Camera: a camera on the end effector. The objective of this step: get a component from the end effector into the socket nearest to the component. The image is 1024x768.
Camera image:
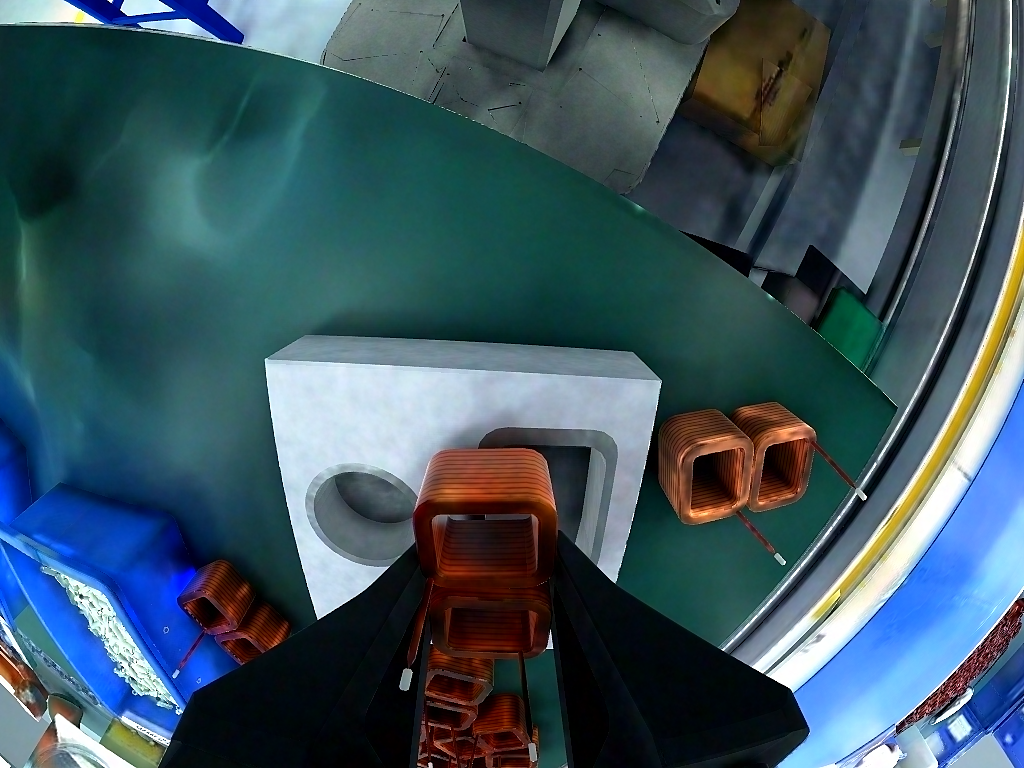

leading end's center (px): (490, 534)
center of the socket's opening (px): (541, 531)
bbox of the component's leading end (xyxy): [428, 447, 548, 601]
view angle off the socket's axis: 38°
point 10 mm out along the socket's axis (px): (543, 553)
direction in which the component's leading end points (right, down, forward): [-0.02, -0.33, 0.94]
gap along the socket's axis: 5.6 mm
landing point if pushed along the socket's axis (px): (491, 522)
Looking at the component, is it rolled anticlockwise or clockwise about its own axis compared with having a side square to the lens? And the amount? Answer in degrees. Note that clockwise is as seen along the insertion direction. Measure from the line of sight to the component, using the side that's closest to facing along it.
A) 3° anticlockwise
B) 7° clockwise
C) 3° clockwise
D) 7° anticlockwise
A
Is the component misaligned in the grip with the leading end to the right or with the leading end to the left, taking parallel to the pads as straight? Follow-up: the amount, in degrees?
0°
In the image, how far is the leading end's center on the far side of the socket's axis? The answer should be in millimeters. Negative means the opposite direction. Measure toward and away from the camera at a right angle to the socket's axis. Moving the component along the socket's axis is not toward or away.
-3.9
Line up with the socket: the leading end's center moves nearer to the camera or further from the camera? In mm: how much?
3.9 mm further
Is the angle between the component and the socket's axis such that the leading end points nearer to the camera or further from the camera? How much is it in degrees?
0°
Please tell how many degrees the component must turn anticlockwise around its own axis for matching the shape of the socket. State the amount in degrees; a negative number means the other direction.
-3
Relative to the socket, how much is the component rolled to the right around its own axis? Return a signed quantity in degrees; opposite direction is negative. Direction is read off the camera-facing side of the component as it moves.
-3
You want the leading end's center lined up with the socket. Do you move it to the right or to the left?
right
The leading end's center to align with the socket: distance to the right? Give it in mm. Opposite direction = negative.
13.9
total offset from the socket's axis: 14.5 mm
